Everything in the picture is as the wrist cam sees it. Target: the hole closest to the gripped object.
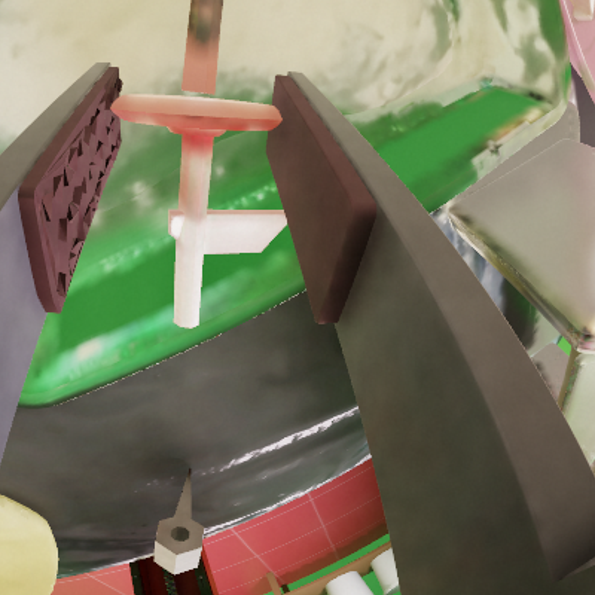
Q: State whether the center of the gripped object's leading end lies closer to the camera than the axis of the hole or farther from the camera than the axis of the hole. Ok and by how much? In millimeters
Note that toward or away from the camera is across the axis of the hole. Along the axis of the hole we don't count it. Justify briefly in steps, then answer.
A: Leading end at (186, 321), hole at (180, 534)
Gap along the axis ≈ 117.6 mm
Pushed straight in, it lands at (166, 542)
Its miss has a component of 9.5 px closer to the camera
Scale that way ≈ 1.84 px/mm
Offset = 9.5 / 1.84 = 5.2 mm
So: closer, 5.2 mm
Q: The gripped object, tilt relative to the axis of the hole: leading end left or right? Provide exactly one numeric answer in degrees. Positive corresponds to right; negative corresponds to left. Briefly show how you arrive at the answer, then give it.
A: Leading end at (186, 321)
50 mm back along its center line: (200, 125)
If it were straight, that would be at (204, 125)
The difference has a component of 3.7 px left
At about 4.5 px/mm, that's 3.7 / 4.5 = 0.8 mm
Its back end leans asin(0.8 / 50) = 1° that way, so its leading end points right
So: 1
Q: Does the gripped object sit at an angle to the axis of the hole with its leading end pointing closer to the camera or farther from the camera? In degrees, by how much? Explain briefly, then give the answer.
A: If it were straight, the gripped object would be seen about 58° from end-on
It's seen about 57° from end-on
Its back end leans 58 - 57 = 1° closer to the camera, so its leading end points farther from the camera
So: farther, 1°
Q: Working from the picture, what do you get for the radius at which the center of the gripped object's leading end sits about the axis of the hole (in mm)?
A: 7.5 mm
